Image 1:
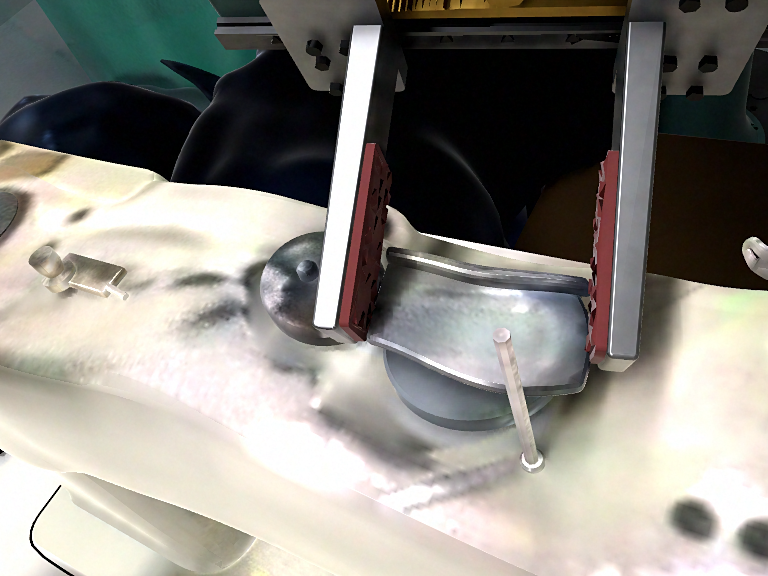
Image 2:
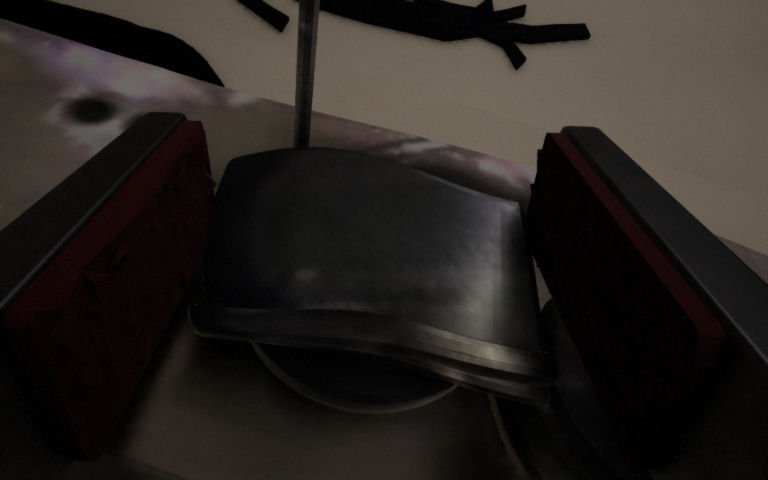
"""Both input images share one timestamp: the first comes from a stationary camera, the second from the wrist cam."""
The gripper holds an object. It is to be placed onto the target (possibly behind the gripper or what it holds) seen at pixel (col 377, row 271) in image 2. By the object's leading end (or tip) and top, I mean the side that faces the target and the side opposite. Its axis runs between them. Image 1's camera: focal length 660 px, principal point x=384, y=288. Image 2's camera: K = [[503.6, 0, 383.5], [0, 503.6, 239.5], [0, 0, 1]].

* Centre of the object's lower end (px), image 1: x=472, y=325
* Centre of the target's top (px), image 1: x=472, y=338
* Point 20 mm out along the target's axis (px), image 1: x=457, y=282
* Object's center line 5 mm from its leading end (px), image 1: x=472, y=310
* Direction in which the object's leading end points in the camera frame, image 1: [0.11, 0.71, 0.70]
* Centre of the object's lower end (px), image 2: x=377, y=256
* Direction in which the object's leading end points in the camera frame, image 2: [-0.03, 0.43, 0.90]
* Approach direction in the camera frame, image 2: [-0.16, 0.54, 0.83]
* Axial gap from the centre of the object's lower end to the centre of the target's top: 4.8 mm
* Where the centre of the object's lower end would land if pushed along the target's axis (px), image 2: x=372, y=272
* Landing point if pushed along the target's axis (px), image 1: x=476, y=338

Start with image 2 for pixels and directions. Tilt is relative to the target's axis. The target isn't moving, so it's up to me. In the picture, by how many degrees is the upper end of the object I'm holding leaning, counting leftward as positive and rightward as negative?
5°

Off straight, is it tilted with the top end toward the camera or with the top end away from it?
Top toward

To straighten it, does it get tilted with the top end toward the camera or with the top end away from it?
Top away

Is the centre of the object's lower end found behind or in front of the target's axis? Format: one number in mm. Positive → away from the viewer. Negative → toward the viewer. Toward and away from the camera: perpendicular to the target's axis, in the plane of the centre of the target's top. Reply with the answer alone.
-0.4

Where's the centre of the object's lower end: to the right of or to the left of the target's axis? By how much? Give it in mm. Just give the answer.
Left, 0.7 mm
